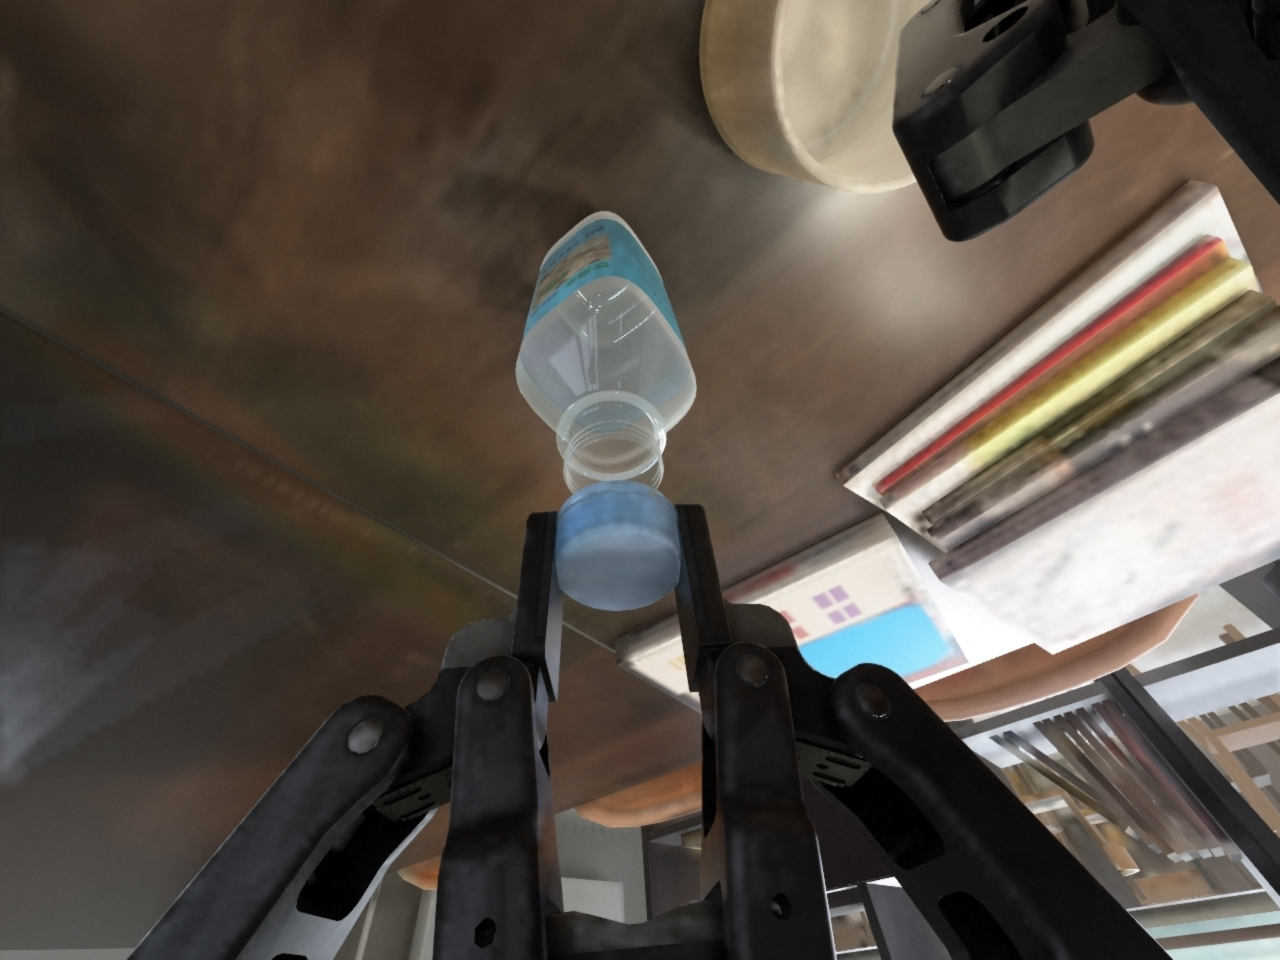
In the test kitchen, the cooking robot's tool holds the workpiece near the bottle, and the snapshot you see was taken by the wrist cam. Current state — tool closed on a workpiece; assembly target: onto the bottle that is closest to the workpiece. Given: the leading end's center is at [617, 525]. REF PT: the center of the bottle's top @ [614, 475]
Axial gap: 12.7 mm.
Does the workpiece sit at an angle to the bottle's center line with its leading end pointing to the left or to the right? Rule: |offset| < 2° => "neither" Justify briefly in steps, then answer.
Leading end at [617, 525]
10 mm back along its center line: [618, 555]
If it were straight, that would be at [619, 556]
The difference has a component of 1.0 px to the left
At about 4.18 px/mm, that's 1.0 / 4.18 = 0.2 mm
Its rear end leans asin(0.2 / 10) = 1° that way, so its leading end points to the right
Answer: neither
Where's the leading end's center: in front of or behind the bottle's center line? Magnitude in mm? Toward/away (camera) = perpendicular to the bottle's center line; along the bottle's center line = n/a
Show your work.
Leading end at [617, 525], bottle at [614, 475]
Gap along the axis ≈ 12.7 mm
Pushed straight on, it lands at [615, 492]
Its miss has a component of 16.4 px away from the viewer
Scale that way ≈ 2.73 px/mm
Offset = 16.4 / 2.73 = 6.0 mm
Answer: 6.0 mm behind
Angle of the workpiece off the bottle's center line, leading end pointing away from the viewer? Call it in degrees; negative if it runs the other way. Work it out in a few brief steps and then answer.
If it were straight, the workpiece would be seen about 47° from end-on
It's seen about 45° from end-on
Its rear end leans 47 - 45 = 2° toward the viewer, so its leading end points away from the viewer
Answer: 2
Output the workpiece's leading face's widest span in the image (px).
121
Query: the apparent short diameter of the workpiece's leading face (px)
86
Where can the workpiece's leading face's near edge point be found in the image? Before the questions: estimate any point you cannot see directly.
[614, 478]
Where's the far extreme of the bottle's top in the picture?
[616, 511]
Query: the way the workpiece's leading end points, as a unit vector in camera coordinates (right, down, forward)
[-0.06, -0.63, 0.78]
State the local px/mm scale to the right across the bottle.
3.7
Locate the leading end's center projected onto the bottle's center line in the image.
[616, 509]
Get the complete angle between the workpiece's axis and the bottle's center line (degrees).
3
